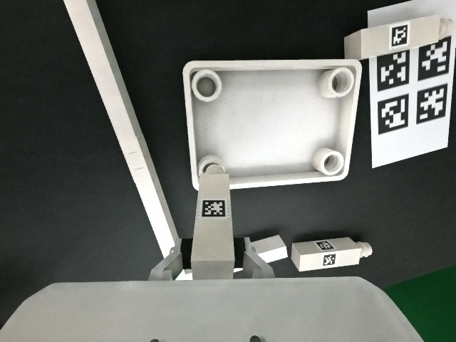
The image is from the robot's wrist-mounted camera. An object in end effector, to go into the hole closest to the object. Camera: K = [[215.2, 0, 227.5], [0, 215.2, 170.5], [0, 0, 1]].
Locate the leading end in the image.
[214, 170]
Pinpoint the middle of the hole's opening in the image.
[212, 172]
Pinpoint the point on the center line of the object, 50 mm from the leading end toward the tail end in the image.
[214, 200]
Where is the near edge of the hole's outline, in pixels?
[210, 162]
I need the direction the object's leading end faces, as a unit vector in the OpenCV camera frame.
[-0.04, -0.58, 0.81]
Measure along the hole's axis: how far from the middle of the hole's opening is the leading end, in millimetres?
Unclear at this size: probably 0 to 25 mm. A closer look would settle it.
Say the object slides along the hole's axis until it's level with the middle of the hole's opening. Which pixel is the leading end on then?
[214, 168]
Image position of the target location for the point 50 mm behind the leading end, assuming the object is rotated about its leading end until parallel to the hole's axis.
[218, 185]
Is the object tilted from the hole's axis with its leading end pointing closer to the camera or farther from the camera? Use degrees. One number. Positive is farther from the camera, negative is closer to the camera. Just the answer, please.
-18
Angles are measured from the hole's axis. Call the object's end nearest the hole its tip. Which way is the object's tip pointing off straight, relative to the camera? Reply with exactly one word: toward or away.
toward
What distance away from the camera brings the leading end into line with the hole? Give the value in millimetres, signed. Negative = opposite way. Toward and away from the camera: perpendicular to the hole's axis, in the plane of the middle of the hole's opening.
3.3
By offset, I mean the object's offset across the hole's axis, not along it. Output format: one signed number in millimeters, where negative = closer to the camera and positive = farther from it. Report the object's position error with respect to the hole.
-3.3
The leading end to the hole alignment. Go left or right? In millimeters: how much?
Left, 3.2 mm
